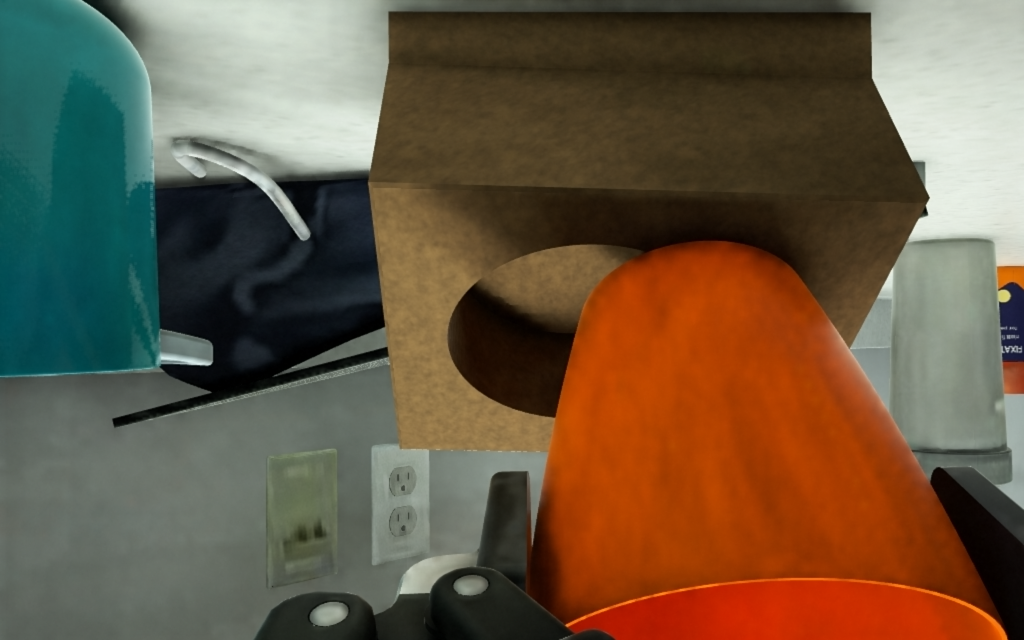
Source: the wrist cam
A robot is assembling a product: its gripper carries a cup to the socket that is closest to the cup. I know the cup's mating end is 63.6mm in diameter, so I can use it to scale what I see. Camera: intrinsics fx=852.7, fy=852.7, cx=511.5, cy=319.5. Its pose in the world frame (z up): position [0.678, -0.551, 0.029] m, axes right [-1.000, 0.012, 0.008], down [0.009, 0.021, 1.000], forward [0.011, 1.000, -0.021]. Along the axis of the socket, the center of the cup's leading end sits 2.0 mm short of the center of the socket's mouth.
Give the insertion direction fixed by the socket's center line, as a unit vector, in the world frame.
[0.00, 0.64, -0.77]

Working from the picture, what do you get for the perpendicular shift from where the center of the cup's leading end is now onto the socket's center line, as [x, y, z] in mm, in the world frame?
[24.0, 8.0, 6.7]

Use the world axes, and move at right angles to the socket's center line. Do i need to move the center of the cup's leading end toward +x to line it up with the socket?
Yes

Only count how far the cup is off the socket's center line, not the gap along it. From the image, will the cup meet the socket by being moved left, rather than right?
Yes

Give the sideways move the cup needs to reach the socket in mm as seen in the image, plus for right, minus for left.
-25.5 mm

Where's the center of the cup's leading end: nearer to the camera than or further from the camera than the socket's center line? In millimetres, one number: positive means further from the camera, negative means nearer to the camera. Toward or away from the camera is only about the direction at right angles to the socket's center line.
-6.1

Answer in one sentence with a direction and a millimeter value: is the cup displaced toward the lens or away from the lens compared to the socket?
It is displaced 6.1 mm toward the lens.
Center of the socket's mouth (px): [582, 342]
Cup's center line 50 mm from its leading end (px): [725, 518]
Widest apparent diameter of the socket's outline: 273 px
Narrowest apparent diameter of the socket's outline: 173 px
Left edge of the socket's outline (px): [451, 357]
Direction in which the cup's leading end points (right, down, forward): [0.01, -0.75, 0.66]
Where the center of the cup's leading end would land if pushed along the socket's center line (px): [690, 312]
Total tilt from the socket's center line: 1°
